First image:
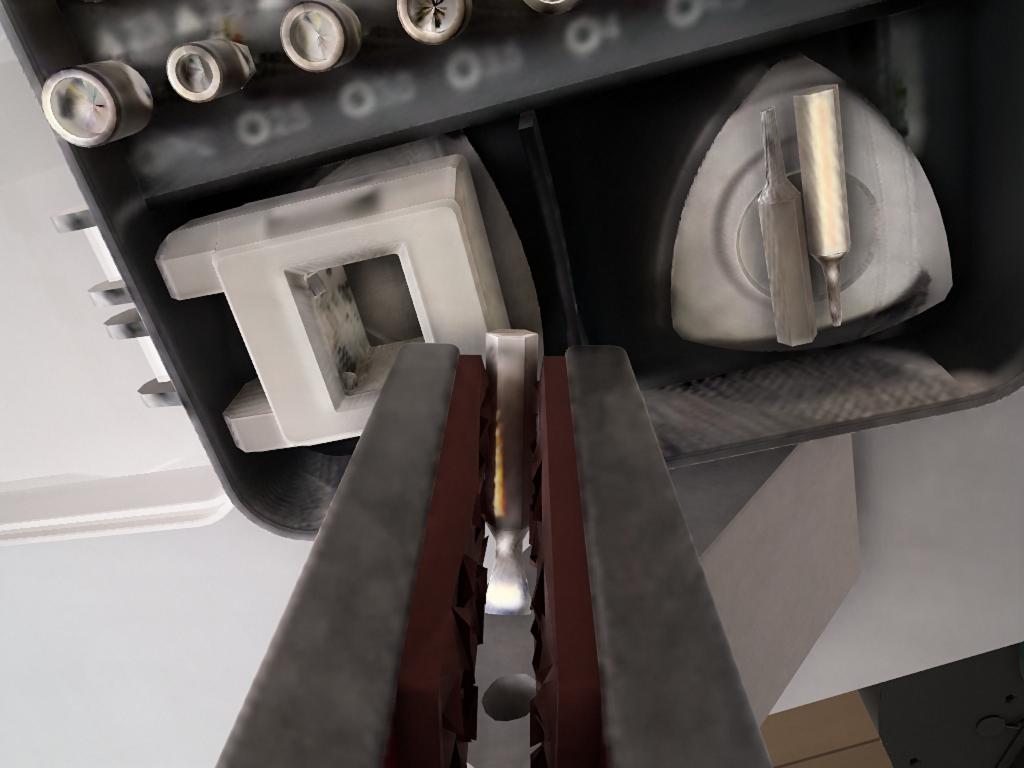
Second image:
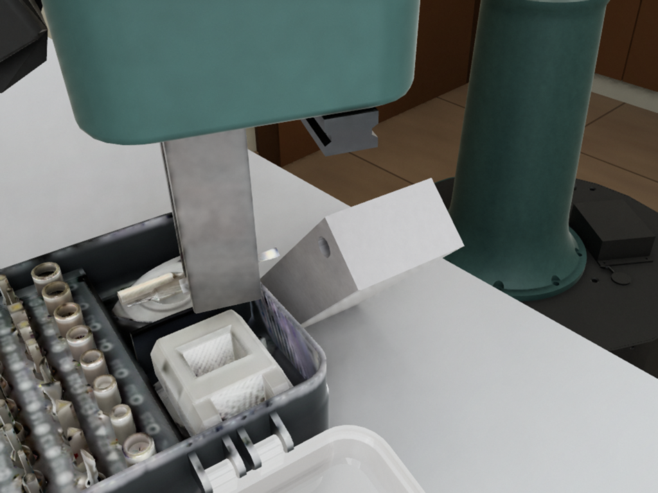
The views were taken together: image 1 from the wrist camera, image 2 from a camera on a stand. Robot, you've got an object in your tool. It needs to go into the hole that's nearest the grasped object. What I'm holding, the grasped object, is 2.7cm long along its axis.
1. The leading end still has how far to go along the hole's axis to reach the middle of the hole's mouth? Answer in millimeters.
12.9 mm

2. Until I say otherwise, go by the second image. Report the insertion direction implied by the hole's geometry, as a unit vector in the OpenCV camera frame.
[0.85, -0.33, 0.42]

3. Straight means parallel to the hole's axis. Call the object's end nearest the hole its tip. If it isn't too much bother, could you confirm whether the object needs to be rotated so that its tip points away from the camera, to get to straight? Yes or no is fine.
Yes

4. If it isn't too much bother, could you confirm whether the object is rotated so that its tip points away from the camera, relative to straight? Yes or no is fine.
No

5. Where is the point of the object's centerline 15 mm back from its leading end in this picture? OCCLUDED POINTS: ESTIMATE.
[225, 271]

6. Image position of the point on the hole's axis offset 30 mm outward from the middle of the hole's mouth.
[225, 285]

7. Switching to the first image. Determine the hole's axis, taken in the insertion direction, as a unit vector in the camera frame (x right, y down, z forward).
[0.24, 0.88, 0.42]

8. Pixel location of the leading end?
[507, 613]

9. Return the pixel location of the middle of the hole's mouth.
[511, 696]

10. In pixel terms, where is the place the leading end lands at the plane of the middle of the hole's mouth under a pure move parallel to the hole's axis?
[537, 708]

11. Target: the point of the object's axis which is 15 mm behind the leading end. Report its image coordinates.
[510, 464]

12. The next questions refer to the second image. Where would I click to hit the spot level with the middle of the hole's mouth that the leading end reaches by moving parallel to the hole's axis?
[318, 235]

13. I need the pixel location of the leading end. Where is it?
[277, 251]

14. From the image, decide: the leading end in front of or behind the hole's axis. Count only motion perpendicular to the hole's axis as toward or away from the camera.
behind

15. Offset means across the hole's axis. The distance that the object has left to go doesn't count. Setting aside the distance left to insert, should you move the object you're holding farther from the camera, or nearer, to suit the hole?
Nearer

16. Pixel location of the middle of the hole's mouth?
[324, 247]

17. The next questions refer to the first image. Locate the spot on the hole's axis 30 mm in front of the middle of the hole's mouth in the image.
[431, 457]

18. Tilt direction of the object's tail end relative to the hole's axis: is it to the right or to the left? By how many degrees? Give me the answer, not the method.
right, 16.7 degrees

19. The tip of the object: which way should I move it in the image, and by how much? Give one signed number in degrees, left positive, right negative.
-16.7°

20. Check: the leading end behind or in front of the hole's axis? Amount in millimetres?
in front, 2.7 mm

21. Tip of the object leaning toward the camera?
Yes

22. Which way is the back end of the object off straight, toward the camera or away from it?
Away from the camera, by 8.5°.
